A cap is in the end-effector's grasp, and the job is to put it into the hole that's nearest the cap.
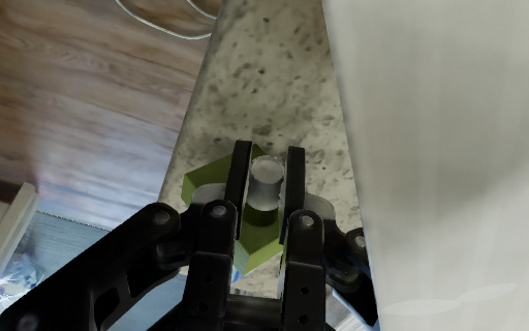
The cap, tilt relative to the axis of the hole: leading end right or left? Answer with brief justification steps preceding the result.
Leading end at [264, 194]
10 mm back along its center line: [265, 180]
If it were straight, that would be at [269, 179]
The difference has a component of 2.9 px left
At about 2.38 px/mm, that's 2.9 / 2.38 = 1.2 mm
Its tail end leans asin(1.2 / 10) = 7° that way, so its leading end points right
=> Right
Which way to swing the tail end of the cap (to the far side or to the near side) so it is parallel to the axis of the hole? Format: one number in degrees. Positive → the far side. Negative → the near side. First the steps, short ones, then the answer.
If it were straight, the cap would be seen about 40° from end-on
It's seen about 34° from end-on
Its tail end leans 40 - 34 = 6° to the near side, so its leading end points to the far side
=> 6
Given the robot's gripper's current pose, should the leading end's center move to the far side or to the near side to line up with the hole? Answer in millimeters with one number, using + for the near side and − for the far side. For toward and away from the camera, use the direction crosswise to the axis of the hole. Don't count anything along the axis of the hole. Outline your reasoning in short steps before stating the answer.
Leading end at [264, 194], hole at [258, 208]
Gap along the axis ≈ 9.9 mm
Pushed straight in, it lands at [259, 207]
Its miss has a component of 1.3 px to the far side
Scale that way ≈ 1.75 px/mm
Offset = 1.3 / 1.75 = 0.7 mm
=> 0.7
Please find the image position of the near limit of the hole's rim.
[251, 225]
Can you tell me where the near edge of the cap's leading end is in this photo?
[258, 211]
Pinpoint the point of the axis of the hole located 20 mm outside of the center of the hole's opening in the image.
[268, 180]
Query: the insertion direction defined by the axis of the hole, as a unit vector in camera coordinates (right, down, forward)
[-0.23, 0.65, 0.72]
